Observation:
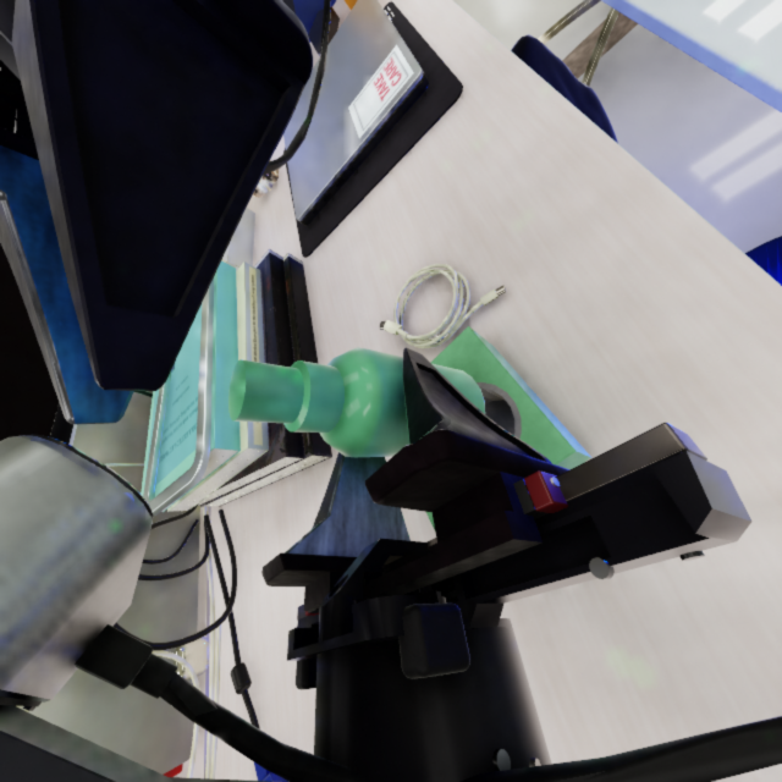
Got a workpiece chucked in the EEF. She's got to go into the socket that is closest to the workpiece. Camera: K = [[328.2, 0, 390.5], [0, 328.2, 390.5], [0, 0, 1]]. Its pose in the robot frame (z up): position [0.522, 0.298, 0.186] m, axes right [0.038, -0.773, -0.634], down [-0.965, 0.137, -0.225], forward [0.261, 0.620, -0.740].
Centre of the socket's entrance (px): (474, 426)
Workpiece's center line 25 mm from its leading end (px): (418, 408)
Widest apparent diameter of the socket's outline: 80 px
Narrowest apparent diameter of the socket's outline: 74 px
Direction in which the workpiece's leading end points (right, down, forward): [0.77, 0.11, 0.62]
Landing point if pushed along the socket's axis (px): (471, 419)
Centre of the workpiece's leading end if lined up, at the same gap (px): (454, 420)
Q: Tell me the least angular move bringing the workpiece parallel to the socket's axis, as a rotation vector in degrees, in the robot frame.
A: [11, 5, 0]
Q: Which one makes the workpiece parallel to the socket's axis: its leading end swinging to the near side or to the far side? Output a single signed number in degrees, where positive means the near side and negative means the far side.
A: -9
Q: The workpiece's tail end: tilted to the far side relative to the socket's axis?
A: Yes
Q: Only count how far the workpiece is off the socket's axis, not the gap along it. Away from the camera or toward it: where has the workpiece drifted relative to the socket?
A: Away from it
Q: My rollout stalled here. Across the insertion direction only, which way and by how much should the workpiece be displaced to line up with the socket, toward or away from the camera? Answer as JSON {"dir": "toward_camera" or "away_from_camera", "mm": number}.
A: {"dir": "toward_camera", "mm": 4}
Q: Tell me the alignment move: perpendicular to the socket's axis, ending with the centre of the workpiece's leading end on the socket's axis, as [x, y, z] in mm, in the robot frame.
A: [-4.9, -2.1, 0.0]
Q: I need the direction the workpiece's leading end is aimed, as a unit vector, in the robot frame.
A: [0.09, -0.20, -0.98]
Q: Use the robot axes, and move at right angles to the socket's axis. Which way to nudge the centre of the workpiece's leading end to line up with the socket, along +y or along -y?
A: -y
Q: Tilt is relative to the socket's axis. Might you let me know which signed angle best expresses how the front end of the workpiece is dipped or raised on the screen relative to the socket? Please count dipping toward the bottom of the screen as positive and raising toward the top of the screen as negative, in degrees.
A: -9°
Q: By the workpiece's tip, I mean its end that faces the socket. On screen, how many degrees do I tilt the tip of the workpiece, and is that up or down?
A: 9°, down
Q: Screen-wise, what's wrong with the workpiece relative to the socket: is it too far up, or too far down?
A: It's too far up on the screen.
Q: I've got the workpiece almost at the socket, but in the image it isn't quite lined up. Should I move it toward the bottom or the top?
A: bottom
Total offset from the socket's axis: 5 mm
